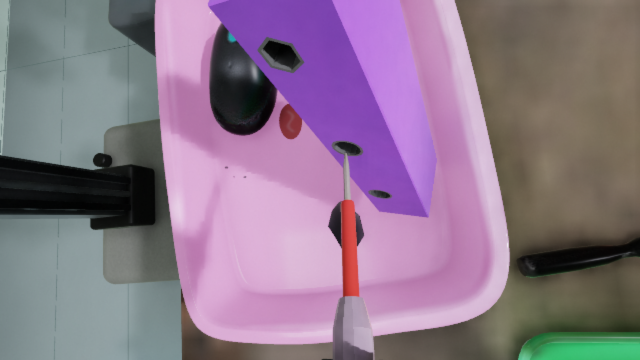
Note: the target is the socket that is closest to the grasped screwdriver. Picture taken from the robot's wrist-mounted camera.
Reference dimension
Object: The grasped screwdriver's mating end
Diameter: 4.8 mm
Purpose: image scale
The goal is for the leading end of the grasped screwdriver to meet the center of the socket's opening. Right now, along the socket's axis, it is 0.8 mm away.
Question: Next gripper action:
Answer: Swing the grasped screwdriver's rear end 13° left and 16° away from the camera, pivoting on its leading end. Move the grasped screwdriver 3 mm towards the camera. Then guide it straight in.
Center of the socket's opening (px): (347, 148)
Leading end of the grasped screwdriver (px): (345, 153)
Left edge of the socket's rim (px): (334, 145)
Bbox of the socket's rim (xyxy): [334, 142, 360, 155]
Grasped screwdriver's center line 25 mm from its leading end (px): (347, 210)
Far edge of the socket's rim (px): (345, 154)
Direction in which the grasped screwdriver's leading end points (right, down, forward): [0.02, -0.82, 0.57]
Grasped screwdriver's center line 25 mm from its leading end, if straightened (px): (330, 214)
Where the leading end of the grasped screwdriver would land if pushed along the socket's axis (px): (346, 152)
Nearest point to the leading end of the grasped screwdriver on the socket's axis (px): (346, 150)
